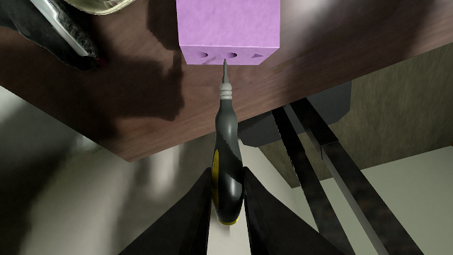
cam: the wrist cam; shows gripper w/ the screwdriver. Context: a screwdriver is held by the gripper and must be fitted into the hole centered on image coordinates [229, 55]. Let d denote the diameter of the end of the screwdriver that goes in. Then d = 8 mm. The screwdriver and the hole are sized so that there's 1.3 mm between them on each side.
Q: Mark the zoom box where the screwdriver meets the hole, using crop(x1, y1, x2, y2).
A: crop(180, 20, 280, 120)
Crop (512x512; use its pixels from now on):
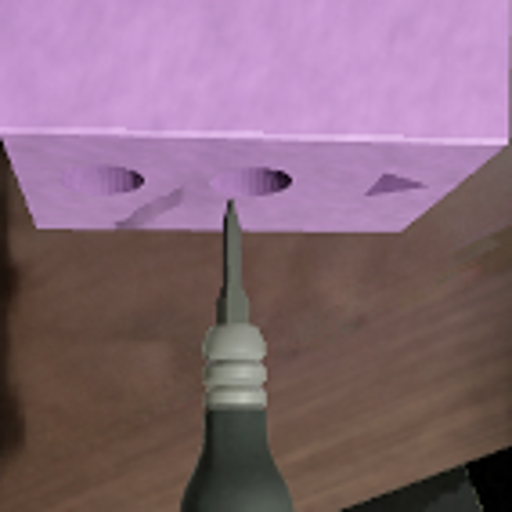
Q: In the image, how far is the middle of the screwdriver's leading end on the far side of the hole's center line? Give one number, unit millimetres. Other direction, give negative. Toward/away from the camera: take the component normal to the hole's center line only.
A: -7.1
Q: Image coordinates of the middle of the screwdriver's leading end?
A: (230, 199)
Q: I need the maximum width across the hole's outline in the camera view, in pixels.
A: 82
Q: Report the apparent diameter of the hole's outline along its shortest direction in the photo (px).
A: 29
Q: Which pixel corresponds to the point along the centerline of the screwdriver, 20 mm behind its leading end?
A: (234, 370)
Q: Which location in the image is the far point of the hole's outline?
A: (251, 196)
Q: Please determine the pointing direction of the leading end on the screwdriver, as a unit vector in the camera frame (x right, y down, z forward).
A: [-0.02, -0.99, -0.13]
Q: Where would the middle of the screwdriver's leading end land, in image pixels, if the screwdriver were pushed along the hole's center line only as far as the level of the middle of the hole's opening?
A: (229, 163)
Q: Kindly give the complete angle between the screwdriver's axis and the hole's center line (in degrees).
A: 0.8
